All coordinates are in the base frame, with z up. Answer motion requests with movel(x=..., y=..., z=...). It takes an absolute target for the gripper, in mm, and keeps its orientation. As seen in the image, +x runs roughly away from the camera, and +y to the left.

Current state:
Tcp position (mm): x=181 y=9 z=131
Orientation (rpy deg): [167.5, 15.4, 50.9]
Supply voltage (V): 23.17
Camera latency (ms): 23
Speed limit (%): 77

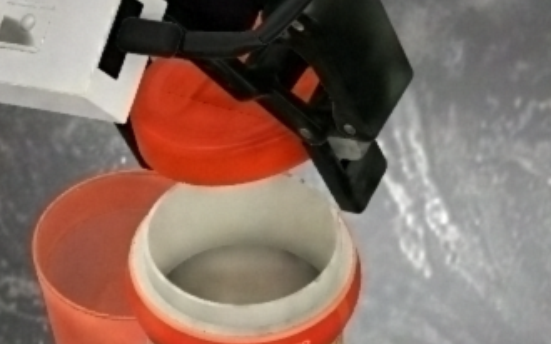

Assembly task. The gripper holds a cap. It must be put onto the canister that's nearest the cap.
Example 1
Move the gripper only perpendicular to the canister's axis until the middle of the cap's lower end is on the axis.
movel(x=158, y=15, z=131)

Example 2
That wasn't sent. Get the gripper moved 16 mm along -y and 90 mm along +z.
movel(x=181, y=-7, z=221)
